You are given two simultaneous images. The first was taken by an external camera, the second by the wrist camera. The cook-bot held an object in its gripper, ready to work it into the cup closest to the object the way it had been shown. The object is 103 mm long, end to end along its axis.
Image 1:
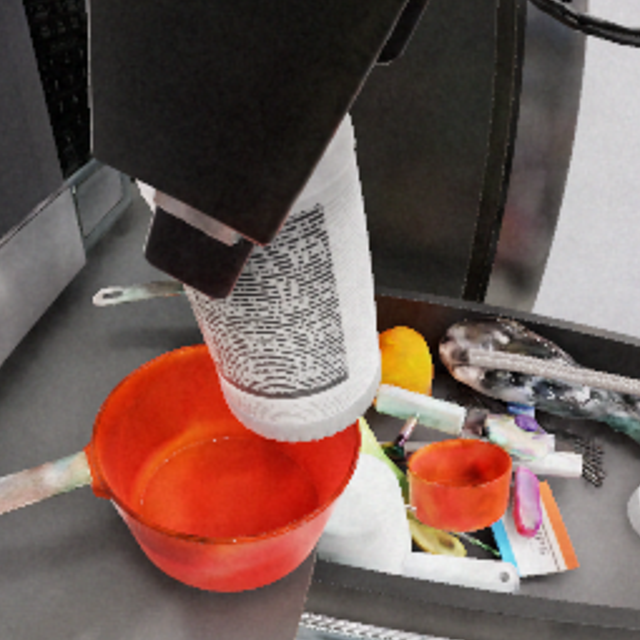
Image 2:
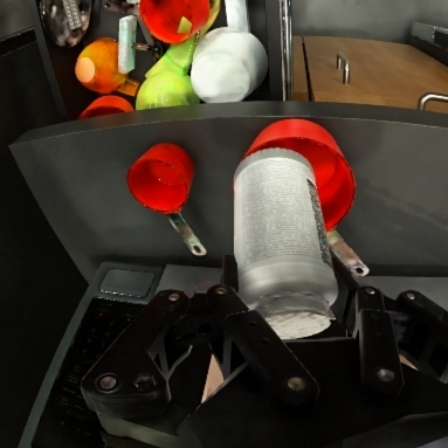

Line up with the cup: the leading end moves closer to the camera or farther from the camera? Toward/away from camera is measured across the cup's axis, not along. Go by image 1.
Closer
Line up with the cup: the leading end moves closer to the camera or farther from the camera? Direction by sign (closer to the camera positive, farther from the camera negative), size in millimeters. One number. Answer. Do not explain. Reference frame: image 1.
+8.8
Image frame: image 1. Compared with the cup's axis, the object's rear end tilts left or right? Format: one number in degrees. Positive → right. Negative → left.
-12
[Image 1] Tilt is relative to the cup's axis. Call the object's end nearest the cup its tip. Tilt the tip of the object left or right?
Left
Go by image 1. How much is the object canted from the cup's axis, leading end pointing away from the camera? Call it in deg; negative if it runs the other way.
+6
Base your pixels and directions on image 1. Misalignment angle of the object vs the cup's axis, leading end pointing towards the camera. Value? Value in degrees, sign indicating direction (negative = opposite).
-6
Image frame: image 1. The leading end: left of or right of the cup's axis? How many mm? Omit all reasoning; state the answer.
Right, 26.4 mm
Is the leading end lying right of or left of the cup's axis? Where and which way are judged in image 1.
Right
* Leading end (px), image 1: (303, 381)
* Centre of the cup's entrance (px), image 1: (224, 426)
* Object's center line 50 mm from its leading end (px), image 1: (275, 261)
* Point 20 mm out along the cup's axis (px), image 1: (222, 383)
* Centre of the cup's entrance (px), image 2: (294, 193)
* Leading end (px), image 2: (273, 176)
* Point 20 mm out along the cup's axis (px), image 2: (293, 211)
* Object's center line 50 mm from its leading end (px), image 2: (280, 238)
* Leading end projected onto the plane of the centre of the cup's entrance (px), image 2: (275, 165)
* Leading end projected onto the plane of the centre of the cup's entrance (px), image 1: (300, 410)
